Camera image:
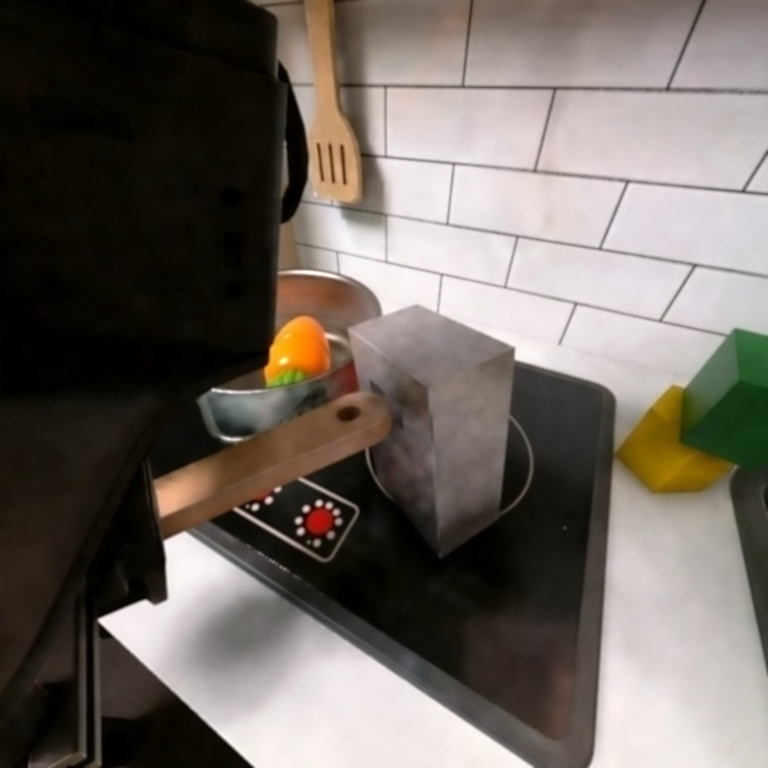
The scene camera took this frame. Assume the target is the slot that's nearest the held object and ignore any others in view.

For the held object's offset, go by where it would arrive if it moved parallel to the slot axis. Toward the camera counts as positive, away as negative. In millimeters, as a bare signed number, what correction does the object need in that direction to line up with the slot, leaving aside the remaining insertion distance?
-12.0

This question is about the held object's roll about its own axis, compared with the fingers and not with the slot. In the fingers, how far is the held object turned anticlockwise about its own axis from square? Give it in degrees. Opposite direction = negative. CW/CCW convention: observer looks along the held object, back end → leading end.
14

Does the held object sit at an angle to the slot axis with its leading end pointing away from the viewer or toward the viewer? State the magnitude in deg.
Away, 1°
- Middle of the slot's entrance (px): (385, 403)
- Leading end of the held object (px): (385, 406)
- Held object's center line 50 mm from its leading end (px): (228, 477)
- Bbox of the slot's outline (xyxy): [368, 378, 404, 431]
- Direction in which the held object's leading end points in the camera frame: [0.86, -0.36, 0.37]
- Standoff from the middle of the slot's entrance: 4.9 mm
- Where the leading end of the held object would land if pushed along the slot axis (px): (398, 400)
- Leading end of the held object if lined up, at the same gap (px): (374, 408)
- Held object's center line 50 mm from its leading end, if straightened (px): (229, 478)
